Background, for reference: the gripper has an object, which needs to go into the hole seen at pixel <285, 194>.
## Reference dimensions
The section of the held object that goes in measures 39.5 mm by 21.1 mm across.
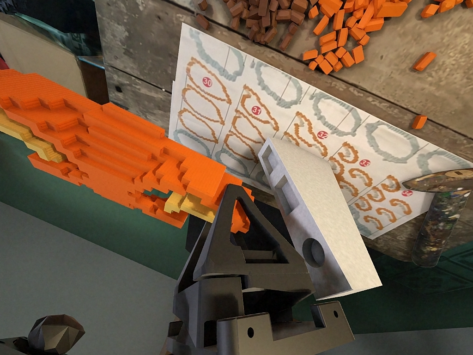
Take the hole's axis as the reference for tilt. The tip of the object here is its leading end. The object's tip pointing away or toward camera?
toward
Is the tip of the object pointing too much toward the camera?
Yes
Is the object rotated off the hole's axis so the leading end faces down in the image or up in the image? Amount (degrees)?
Down, 18°
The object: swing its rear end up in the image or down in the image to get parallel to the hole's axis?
Down
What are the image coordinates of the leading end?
(250, 213)
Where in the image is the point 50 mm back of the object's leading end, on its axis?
(203, 192)
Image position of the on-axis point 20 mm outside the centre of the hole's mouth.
(270, 192)
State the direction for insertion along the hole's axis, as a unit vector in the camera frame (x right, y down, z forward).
[0.92, 0.16, 0.37]
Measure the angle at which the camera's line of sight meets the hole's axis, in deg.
51°
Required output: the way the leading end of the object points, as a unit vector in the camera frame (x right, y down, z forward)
[0.89, 0.43, 0.12]
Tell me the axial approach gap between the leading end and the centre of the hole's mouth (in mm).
40 mm
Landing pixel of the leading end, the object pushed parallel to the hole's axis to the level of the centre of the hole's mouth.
(283, 216)
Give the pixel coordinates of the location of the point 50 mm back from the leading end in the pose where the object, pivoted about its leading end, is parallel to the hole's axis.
(199, 209)
